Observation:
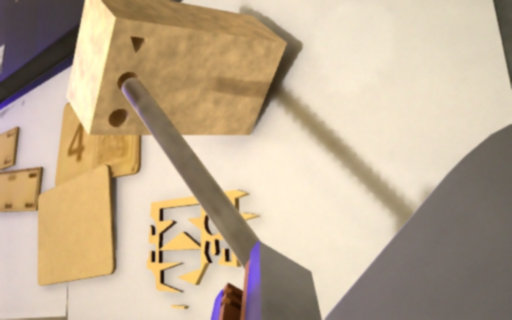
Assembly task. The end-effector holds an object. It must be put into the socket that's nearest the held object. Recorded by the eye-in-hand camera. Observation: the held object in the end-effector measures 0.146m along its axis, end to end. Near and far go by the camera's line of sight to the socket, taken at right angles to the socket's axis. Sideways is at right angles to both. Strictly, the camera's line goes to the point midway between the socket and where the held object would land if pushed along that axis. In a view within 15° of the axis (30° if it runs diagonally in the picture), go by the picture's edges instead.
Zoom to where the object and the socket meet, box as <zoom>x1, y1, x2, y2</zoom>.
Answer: <zoom>60, 30, 180, 150</zoom>
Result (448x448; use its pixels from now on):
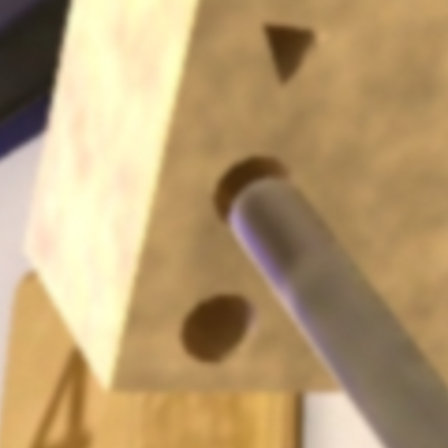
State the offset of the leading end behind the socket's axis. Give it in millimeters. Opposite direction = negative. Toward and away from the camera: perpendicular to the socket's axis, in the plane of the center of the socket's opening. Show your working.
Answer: Leading end at x=267, y=211, socket at x=254, y=193
Gap along the axis ≈ 11.9 mm
Pushed straight in, it lands at x=226, y=156
Its miss has a component of 47.5 px toward the viewer
Scale that way ≈ 8.01 px/mm
Offset = 47.5 / 8.01 = 5.9 mm
So: -5.9
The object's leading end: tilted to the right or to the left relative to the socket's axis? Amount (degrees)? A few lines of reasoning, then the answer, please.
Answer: Leading end at x=267, y=211
30 mm back along its center line: x=387, y=378
If it were straight, that would be at x=389, y=373
The difference has a component of 4.0 px to the left
At about 11.04 px/mm, that's 4.0 / 11.04 = 0.4 mm
Its tail end leans asin(0.4 / 30) = 1° that way, so its leading end points to the right
So: Right, 1°
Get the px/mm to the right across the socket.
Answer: 9.4
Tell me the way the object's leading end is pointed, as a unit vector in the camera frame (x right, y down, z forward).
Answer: [-0.51, -0.60, 0.62]
